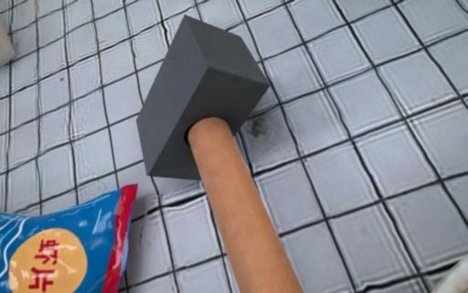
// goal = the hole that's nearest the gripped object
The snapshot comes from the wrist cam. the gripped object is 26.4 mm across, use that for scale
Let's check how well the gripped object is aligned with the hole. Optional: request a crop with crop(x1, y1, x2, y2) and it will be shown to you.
crop(130, 60, 310, 240)
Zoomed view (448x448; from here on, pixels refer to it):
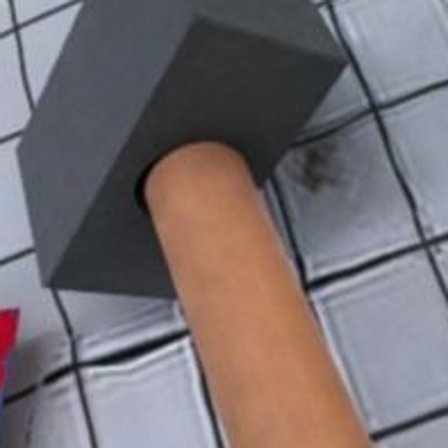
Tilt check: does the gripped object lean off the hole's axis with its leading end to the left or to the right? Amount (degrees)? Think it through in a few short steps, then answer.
Leading end at (195, 179)
50 mm back along its center line: (259, 342)
If it were straight, that would be at (255, 343)
The difference has a component of 3.5 px to the right
At about 4.66 px/mm, that's 3.5 / 4.66 = 0.8 mm
Its rear end leans asin(0.8 / 50) = 1° that way, so its leading end points to the left
Final answer: Left, 1°
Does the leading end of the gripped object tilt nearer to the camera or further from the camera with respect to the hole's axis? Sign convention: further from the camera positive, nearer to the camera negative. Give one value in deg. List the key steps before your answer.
If it were straight, the gripped object would be seen about 48° from end-on
It's seen about 48° from end-on
Its rear end leans 48 - 48 = 0°
Final answer: 0
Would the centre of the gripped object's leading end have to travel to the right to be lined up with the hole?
No
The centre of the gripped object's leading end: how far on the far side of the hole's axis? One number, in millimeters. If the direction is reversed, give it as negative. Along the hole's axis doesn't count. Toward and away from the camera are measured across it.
-2.2
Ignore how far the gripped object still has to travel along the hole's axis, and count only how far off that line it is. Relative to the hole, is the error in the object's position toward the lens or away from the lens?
Toward the lens
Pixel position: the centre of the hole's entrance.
(186, 185)
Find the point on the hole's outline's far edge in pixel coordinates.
(198, 217)
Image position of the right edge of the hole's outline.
(236, 166)
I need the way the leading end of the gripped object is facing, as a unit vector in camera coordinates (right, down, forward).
[-0.32, -0.72, 0.61]
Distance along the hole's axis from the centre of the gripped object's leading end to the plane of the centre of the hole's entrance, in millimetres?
1.3 mm
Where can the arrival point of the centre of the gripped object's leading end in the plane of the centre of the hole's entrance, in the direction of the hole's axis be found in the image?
(193, 176)
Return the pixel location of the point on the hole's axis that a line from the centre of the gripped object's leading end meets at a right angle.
(188, 188)
